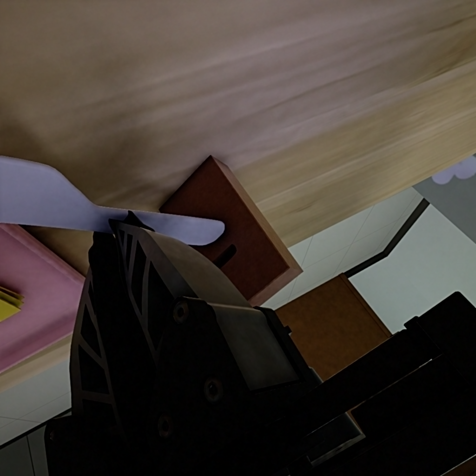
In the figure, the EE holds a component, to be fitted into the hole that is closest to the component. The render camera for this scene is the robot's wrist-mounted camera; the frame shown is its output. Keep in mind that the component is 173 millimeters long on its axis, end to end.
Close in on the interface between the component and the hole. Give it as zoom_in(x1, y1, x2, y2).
zoom_in(110, 170, 250, 310)
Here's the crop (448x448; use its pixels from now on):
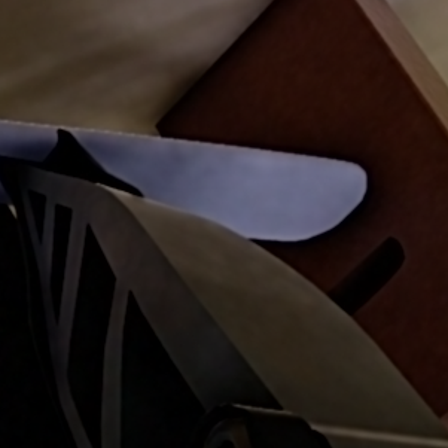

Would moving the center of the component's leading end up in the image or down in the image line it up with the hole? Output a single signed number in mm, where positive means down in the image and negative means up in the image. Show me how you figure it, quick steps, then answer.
Leading end at (346, 209), hole at (356, 288)
Gap along the axis ≈ 2.3 mm
Pushed straight in, it lands at (353, 211)
Its miss has a component of 73.4 px up in the image
Scale that way ≈ 5.45 px/mm
Offset = 73.4 / 5.45 = 13.5 mm
So: 13.5

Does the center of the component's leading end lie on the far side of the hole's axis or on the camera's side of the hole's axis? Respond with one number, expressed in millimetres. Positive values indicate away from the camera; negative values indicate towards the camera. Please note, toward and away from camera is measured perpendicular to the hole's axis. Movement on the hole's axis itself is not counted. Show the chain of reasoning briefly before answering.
Leading end at (346, 209), hole at (356, 288)
Gap along the axis ≈ 2.3 mm
Pushed straight in, it lands at (353, 211)
Its miss has a component of 22.4 px away from the camera
Scale that way ≈ 4.43 px/mm
Offset = 22.4 / 4.43 = 5.1 mm
So: 5.1

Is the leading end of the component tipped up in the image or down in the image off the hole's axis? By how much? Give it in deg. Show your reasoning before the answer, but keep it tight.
Leading end at (346, 209)
50 mm back along its center line: (161, 179)
If it were straight, that would be at (149, 147)
The difference has a component of 29.1 px down in the image
At about 6.96 px/mm, that's 29.1 / 6.96 = 4.2 mm
Its back end leans asin(4.2 / 50) = 5° that way, so its leading end points up in the image
So: 5° up

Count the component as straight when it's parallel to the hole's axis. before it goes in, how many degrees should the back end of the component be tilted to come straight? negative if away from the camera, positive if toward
-4°

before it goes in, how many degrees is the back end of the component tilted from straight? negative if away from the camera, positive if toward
+4°
